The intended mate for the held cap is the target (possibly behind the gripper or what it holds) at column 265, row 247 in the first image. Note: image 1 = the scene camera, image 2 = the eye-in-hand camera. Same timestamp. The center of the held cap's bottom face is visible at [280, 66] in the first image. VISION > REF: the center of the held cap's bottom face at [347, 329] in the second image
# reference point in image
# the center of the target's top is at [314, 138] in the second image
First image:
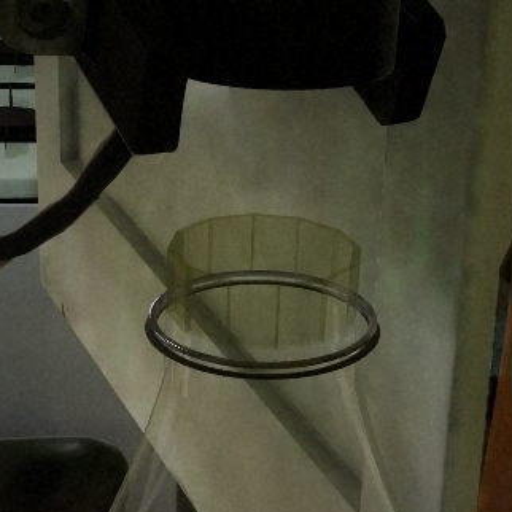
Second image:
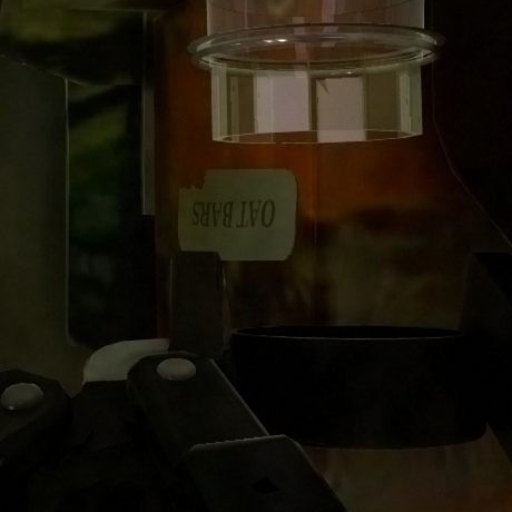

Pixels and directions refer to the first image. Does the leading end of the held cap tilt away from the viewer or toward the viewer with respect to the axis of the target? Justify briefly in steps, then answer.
Leading end at [280, 66]
10 mm back along its center line: [281, 6]
If it were straight, that would be at [282, 7]
The difference has a component of 0.9 px away from the viewer
At about 1.44 px/mm, that's 0.9 / 1.44 = 0.6 mm
Its rear end leans asin(0.6 / 10) = 3° that way, so its leading end points toward the viewer
=> Toward
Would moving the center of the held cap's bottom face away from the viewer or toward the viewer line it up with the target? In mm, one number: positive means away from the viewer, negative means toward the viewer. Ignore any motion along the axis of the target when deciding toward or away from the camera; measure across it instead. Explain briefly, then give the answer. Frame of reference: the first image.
The first image: leading end at [280, 66], target at [265, 247]
The second image: leading end at [347, 329], target at [314, 138]
Let g be the gap along the axis, d the offset away from the first image's camera, and s the offset to the right in the first image
s ≈ 1.5 mm
In the first image it looks 30.2 mm out along the axis: 0.92 g + 0.38 d = 30.2
In the second image it looks 4.8 mm across the axis (right is positive): 0.59 d + 0.81 s = 4.8
Solving: g = 30.3 mm, d = 6.1 mm
=> -6.1
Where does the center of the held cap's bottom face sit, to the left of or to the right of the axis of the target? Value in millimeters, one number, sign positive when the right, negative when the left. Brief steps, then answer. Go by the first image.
Leading end at [280, 66], target at [265, 247]
Gap along the axis ≈ 30.2 mm
Pushed straight on, it lands at [274, 234]
Its miss has a component of 8.9 px to the right
Scale that way ≈ 5.79 px/mm
Offset = 8.9 / 5.79 = 1.5 mm
=> 1.5
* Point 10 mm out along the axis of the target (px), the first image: [267, 192]
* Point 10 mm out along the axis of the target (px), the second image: [315, 200]
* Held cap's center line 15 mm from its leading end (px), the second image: [351, 427]
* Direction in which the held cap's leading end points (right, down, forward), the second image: [-0.02, -0.99, 0.11]
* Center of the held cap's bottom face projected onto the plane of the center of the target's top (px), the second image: [345, 136]
